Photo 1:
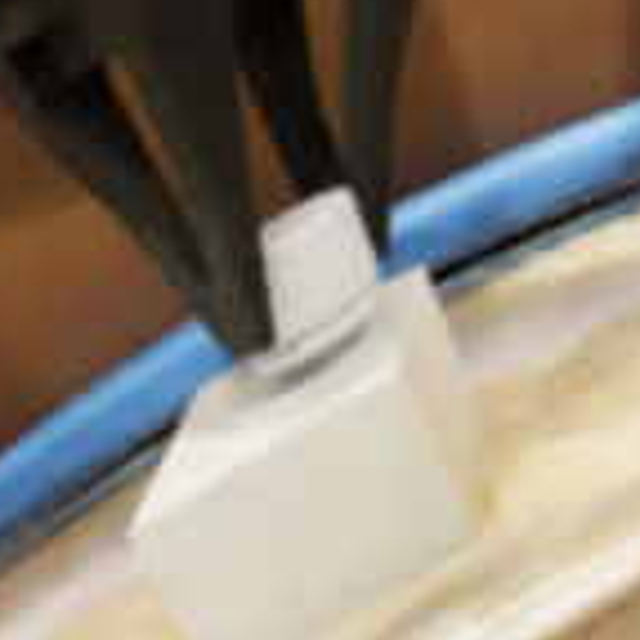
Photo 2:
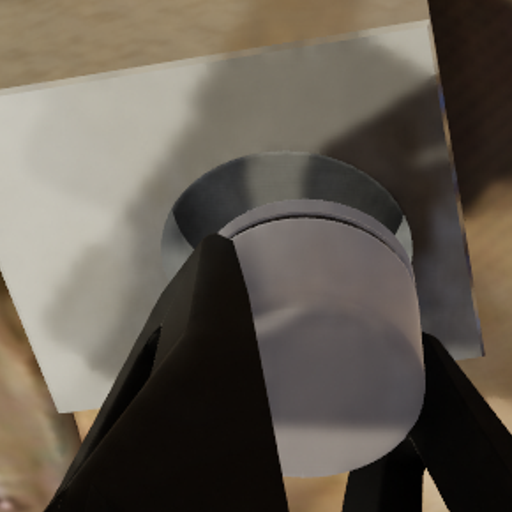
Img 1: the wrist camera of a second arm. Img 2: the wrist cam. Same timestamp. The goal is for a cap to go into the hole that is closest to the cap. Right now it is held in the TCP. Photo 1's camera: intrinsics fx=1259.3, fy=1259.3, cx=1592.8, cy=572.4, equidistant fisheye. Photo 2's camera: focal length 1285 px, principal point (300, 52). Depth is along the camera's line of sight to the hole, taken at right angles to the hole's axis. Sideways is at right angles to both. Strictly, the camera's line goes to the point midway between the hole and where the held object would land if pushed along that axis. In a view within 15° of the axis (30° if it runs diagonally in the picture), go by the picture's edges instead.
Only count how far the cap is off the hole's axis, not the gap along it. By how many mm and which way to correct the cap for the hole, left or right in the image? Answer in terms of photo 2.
3 mm left

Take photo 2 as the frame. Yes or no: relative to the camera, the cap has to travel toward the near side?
Yes
